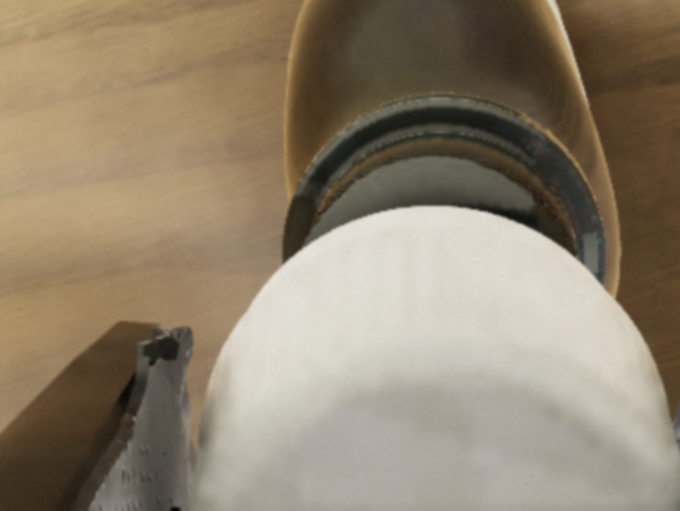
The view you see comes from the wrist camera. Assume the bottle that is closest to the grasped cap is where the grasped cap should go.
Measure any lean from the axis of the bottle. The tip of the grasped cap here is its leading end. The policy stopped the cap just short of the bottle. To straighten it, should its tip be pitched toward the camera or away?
Its tip should be pitched away from the camera.

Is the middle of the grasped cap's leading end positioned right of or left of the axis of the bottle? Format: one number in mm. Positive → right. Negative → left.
0.6

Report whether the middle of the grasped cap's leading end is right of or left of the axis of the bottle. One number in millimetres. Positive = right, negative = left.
0.6

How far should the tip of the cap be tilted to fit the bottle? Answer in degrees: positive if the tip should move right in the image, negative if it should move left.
+5°

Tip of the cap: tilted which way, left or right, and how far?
5° to the left
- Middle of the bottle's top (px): (434, 314)
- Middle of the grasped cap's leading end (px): (432, 398)
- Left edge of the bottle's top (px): (285, 293)
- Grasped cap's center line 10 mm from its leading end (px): (437, 474)
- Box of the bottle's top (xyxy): [285, 169, 586, 456]
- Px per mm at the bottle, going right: 12.5
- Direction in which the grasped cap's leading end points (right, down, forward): [-0.01, -0.21, 0.98]
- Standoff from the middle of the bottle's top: 15.6 mm
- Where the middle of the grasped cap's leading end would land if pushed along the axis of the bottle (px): (441, 320)
